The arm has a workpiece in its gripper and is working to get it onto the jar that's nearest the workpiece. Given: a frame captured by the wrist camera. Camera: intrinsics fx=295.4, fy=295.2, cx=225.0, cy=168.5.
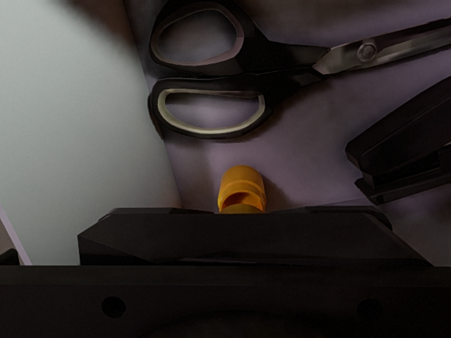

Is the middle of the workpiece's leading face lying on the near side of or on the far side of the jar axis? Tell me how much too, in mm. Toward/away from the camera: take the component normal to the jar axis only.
0.4 mm to the far side

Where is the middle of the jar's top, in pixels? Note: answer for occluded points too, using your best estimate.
[241, 210]

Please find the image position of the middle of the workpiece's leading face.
[241, 231]

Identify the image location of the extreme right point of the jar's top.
[264, 210]

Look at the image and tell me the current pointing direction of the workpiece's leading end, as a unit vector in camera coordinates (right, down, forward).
[0.05, -0.31, 0.95]

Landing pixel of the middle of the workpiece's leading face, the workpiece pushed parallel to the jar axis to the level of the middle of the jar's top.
[241, 211]

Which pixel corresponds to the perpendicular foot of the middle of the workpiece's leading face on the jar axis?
[241, 230]
